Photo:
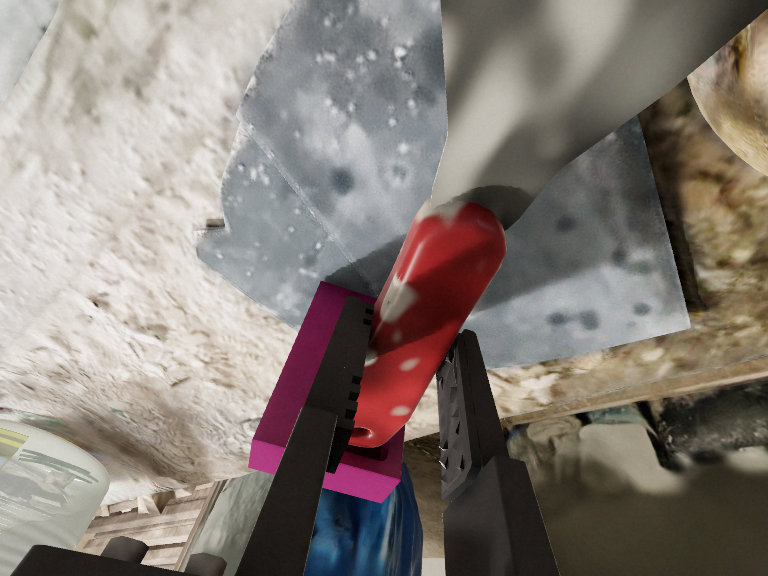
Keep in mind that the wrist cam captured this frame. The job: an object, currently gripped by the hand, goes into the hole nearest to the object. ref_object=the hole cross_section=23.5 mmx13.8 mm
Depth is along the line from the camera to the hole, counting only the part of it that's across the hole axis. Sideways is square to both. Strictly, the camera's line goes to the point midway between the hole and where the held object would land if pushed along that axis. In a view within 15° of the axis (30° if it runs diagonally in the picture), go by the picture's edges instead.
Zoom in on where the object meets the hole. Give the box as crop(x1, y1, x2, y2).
crop(270, 250, 530, 510)
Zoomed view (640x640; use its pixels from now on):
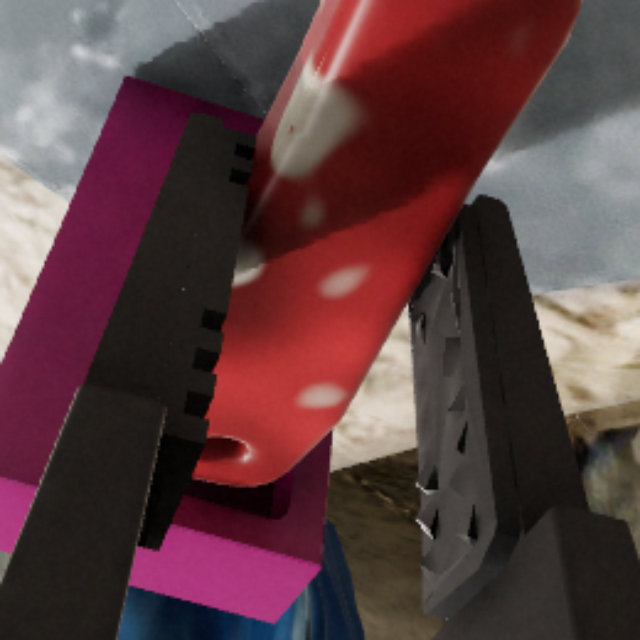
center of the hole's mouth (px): (221, 459)
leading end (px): (210, 444)
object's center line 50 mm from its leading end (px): (306, 262)
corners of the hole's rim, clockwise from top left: (158, 399), (297, 439), (287, 523), (137, 482)
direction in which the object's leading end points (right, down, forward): [-0.28, 0.69, 0.67]
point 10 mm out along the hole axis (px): (238, 428)
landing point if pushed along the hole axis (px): (206, 451)

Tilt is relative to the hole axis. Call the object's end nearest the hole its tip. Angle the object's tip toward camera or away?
toward

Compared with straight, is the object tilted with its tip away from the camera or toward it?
It's tilted with its tip away from the camera.

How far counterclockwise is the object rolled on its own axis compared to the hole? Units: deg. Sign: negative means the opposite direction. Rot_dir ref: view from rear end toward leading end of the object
3

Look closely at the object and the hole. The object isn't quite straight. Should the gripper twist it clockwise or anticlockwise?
clockwise
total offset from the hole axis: 3 mm
